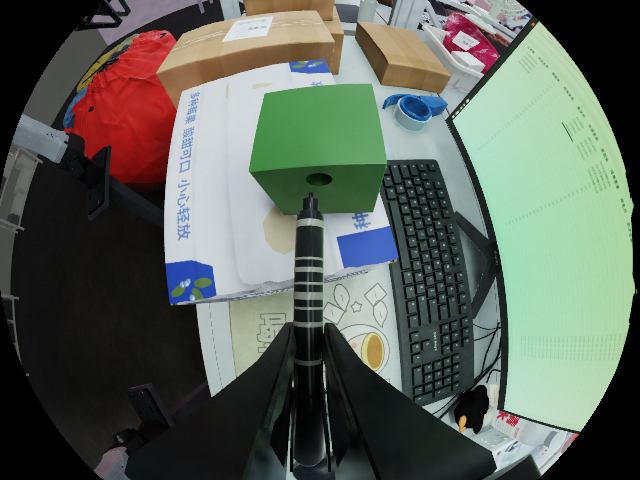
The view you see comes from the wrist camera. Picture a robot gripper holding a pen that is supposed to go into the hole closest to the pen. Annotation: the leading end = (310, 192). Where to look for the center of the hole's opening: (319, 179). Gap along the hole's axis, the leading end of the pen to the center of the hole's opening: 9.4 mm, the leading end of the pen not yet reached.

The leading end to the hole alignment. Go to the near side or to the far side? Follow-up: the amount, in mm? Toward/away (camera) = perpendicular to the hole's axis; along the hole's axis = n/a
far side, 5.0 mm
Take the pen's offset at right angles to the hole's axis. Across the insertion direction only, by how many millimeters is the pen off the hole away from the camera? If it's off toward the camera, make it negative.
-5.0 mm
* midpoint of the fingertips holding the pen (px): (307, 334)
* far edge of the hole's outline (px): (318, 185)
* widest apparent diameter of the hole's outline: 27 px
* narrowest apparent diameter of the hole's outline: 13 px
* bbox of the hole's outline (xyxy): [305, 173, 332, 185]
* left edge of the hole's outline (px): (305, 179)
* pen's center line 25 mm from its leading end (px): (309, 245)
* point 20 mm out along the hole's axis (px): (318, 217)
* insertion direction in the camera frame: [0.01, -0.97, 0.23]
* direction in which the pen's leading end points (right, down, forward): [0.01, -0.97, 0.23]
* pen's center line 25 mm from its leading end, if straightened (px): (309, 245)
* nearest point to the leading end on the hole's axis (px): (318, 196)
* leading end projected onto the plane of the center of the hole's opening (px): (311, 174)
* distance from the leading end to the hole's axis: 6.3 mm
